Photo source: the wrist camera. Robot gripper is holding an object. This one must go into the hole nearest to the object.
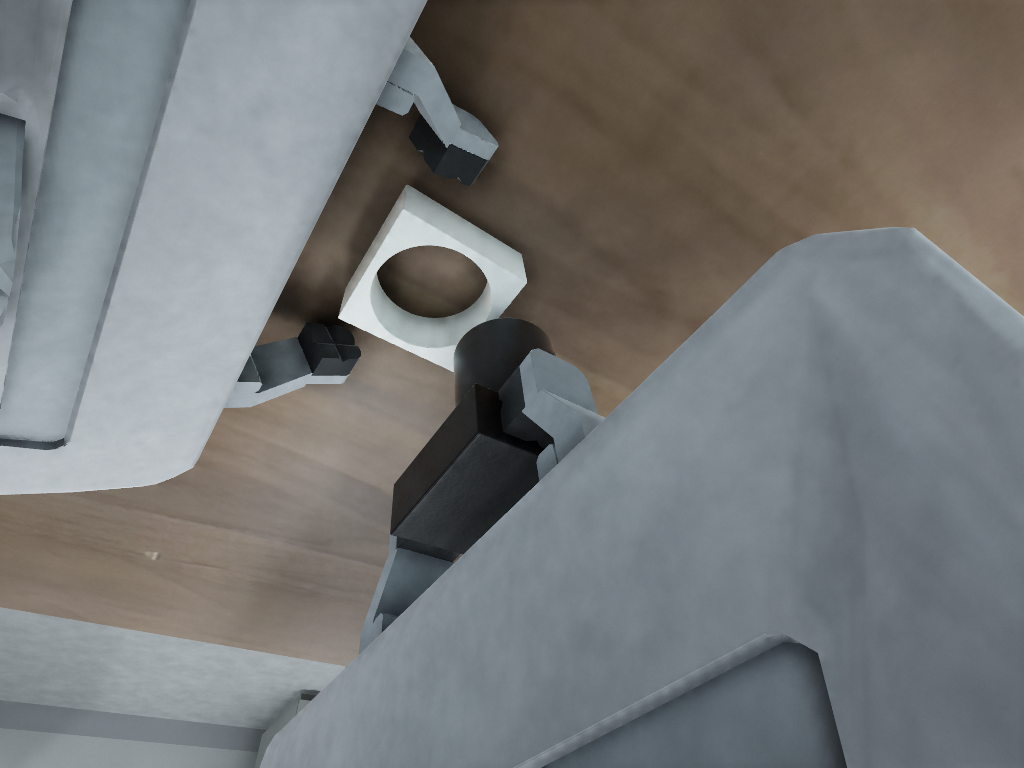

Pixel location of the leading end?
(504, 358)
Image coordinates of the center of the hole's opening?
(431, 300)
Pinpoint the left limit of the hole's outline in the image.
(371, 302)
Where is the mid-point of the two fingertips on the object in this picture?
(479, 441)
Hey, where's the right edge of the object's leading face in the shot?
(553, 356)
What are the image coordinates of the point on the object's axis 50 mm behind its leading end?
(519, 467)
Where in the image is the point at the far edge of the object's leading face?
(503, 395)
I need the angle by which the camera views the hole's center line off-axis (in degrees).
33°
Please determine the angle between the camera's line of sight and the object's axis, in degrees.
39°
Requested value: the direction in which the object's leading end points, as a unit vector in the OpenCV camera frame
[-0.10, -0.66, 0.74]
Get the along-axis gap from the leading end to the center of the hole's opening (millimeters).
9.7 mm
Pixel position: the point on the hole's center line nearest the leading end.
(431, 316)
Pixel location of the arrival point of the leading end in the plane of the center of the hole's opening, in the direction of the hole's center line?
(502, 342)
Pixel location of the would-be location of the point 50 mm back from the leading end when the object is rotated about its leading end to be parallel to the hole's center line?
(517, 467)
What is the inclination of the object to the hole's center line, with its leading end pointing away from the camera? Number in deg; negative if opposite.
0
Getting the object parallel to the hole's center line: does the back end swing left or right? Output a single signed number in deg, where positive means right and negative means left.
-1
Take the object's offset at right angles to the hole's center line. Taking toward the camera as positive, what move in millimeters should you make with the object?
19.2 mm
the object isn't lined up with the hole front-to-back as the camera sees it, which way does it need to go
forward, toward the camera
